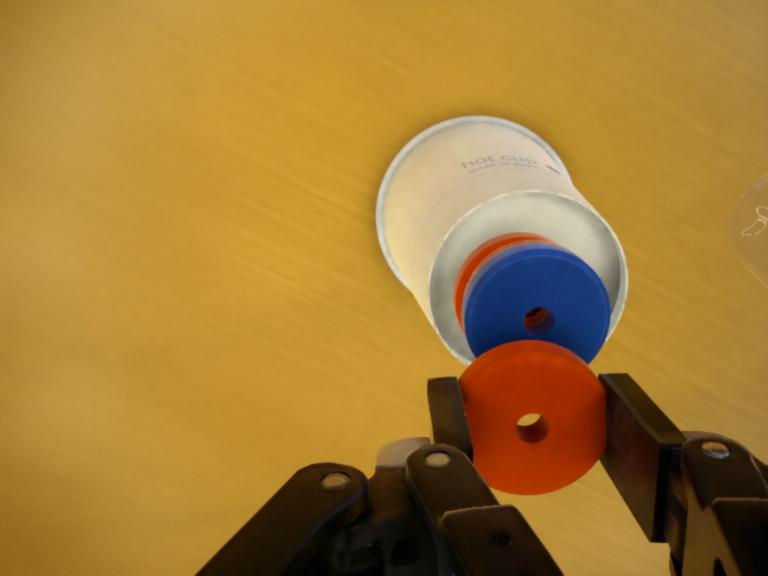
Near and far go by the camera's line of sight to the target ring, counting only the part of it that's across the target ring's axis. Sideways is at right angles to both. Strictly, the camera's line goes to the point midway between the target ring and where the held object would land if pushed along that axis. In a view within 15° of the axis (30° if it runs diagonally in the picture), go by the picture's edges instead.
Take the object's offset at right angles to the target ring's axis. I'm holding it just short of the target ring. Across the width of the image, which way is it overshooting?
To the left.
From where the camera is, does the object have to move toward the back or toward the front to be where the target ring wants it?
front
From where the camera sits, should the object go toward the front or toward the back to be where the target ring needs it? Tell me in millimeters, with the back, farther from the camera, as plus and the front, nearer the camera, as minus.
-13.4 mm
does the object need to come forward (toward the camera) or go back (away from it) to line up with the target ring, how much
forward, 13.4 mm
